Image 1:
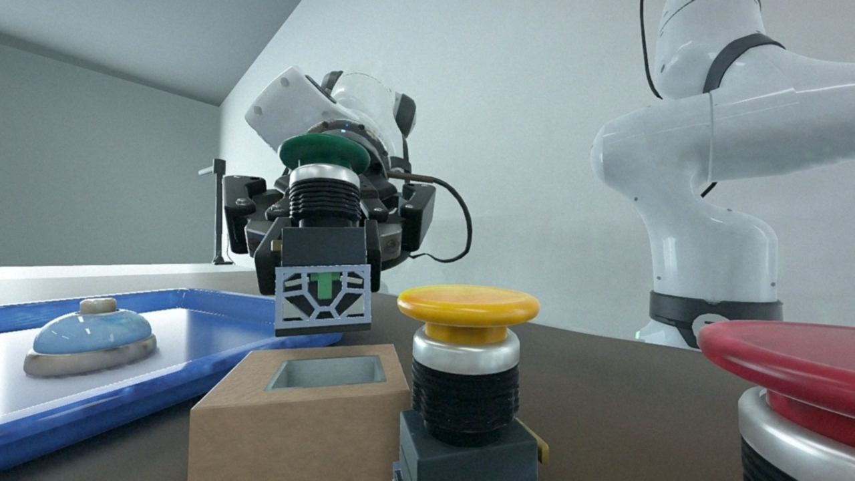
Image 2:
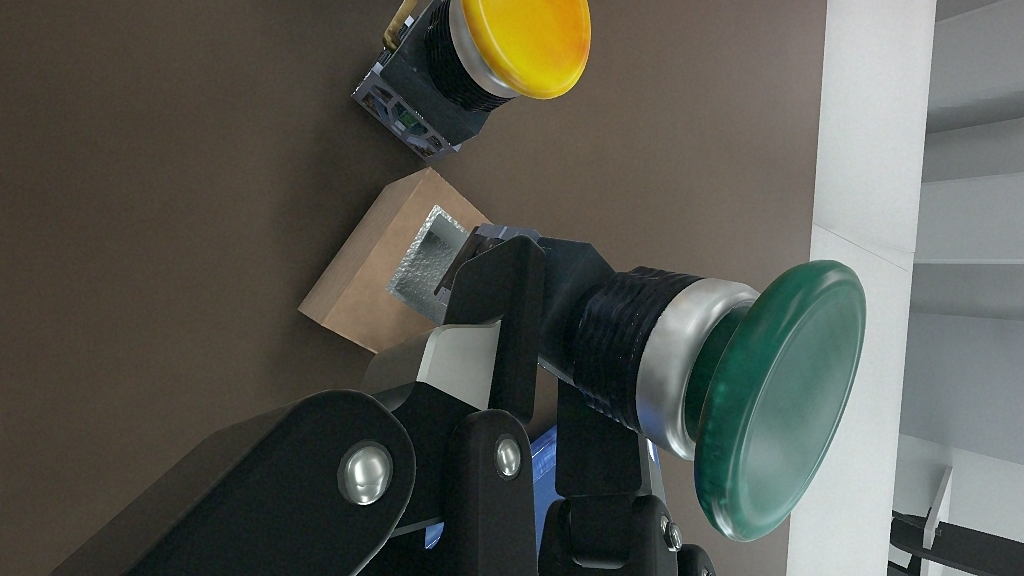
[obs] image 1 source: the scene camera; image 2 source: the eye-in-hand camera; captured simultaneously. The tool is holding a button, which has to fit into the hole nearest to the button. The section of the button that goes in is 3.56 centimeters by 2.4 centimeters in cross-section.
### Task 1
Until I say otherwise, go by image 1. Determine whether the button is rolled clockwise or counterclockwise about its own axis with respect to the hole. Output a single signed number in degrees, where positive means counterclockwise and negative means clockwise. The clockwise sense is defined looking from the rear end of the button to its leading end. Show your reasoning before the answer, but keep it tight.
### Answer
Across its leading end, its midline runs from [281, 334] to [369, 327]
Matched to the hole, that would run from [281, 333] to [369, 327]
So it's rolled about 1° counterclockwise
Answer: 1

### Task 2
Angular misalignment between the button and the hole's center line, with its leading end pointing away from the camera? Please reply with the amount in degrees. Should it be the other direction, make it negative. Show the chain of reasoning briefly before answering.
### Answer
If it were straight, the button would be seen about 75° from end-on
It's seen about 84° from end-on
Its rear end leans 84 - 75 = 9° away from the camera, so its leading end points towards the camera
Answer: -9

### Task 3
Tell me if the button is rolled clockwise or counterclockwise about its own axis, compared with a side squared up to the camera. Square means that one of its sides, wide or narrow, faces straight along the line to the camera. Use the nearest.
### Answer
clockwise

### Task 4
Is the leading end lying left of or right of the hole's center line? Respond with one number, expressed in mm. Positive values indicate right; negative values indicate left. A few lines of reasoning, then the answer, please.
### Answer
Leading end at [326, 330], hole at [331, 370]
Gap along the axis ≈ 16.3 mm
Pushed straight in, it lands at [325, 370]
Its miss has a component of 5.4 px left
Scale that way ≈ 2.55 px/mm
Offset = 5.4 / 2.55 = 2.1 mm
Answer: -2.1

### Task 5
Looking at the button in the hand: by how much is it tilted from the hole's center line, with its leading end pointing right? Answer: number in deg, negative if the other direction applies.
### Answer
1

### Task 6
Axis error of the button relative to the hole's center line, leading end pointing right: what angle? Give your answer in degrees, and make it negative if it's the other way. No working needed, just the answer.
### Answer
1
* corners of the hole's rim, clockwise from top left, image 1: [288, 360], [376, 355], [380, 380], [270, 388]
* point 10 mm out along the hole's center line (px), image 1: [331, 345]
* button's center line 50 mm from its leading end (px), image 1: [327, 213]
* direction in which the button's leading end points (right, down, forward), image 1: [0.04, 0.99, -0.16]
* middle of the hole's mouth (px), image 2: [462, 284]
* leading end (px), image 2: [495, 291]
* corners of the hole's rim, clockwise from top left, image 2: [439, 212], [520, 281], [483, 349], [390, 288]
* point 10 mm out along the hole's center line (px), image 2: [479, 286]
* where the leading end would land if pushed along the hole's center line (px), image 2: [467, 287]
